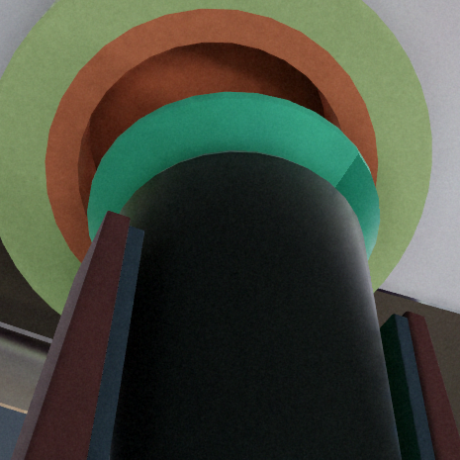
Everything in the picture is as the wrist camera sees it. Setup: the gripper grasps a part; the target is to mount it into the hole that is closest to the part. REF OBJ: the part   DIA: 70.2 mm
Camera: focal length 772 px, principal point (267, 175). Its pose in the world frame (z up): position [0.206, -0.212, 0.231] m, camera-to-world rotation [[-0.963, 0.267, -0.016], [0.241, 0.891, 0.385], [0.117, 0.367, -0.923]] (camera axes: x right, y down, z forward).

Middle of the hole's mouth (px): (215, 177)
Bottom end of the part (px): (234, 219)
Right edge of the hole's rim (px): (350, 155)
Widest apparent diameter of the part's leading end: 288 px
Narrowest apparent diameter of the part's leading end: 230 px
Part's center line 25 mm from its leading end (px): (236, 292)
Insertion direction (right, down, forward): [-0.12, -0.37, 0.92]
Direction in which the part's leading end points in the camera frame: [-0.05, -0.57, 0.82]
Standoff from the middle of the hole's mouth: 17.5 mm
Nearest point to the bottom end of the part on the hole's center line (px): (220, 204)
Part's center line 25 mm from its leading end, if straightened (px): (243, 269)
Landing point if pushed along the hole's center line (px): (229, 191)

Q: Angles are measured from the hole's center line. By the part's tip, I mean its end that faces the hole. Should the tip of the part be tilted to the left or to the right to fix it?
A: The tip should be tilted to the left.

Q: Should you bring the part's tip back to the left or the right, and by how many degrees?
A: The left, 6°

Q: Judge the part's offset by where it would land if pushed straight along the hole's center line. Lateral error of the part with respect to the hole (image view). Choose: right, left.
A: Right

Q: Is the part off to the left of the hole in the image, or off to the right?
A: It's off to the right.

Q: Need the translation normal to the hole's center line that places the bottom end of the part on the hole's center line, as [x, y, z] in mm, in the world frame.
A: [2.3, -4.9, 0.0]

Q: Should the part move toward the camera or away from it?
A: toward

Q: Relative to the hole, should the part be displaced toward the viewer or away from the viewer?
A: Toward the viewer

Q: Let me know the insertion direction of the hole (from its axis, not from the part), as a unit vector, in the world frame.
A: [0.00, 0.00, -1.00]

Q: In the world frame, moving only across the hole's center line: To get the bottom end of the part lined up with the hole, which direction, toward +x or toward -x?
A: +x

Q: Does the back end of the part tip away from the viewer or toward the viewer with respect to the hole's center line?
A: Away
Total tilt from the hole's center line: 14°
